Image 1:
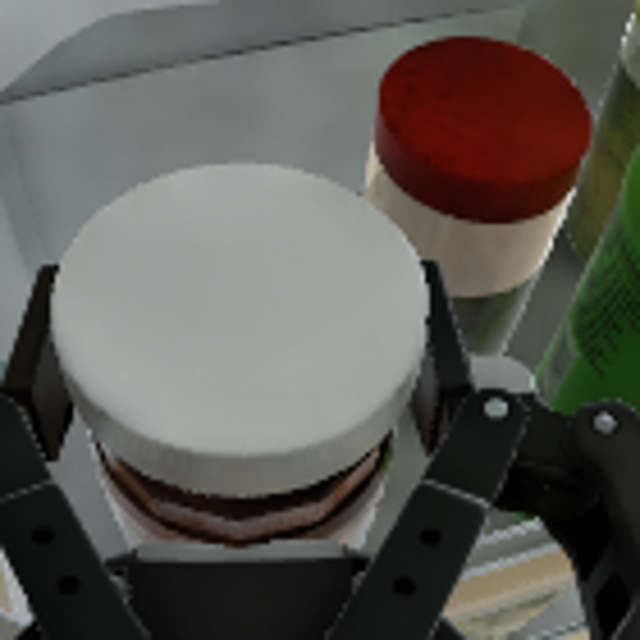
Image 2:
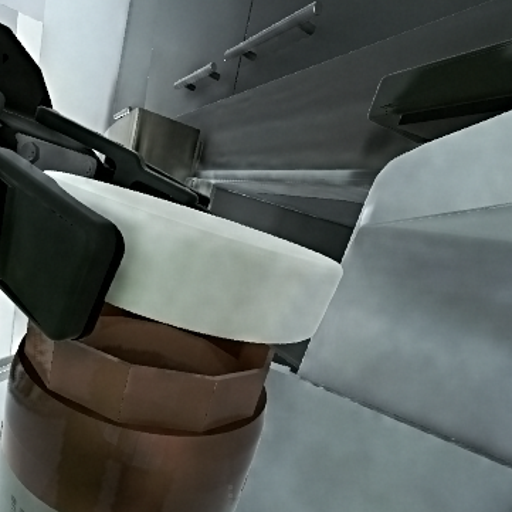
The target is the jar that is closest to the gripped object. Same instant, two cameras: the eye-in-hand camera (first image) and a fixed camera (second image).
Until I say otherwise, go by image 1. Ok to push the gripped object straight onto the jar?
No. Swing the gripped object's top 4.4 degrees to the near side, pivoting on its bottom. Shift the gripped object 2.6 mm to the near side. Then guide it straight on.
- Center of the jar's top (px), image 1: (241, 376)
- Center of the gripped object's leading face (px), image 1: (240, 335)
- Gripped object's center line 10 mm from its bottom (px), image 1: (240, 306)
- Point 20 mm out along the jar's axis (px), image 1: (239, 328)
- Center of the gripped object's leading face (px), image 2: (176, 275)
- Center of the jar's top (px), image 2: (157, 317)
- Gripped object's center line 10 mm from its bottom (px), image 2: (187, 238)
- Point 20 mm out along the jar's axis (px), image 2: (174, 247)
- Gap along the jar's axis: 13.2 mm
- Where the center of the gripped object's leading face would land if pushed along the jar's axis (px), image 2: (165, 320)
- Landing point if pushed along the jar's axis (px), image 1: (241, 366)
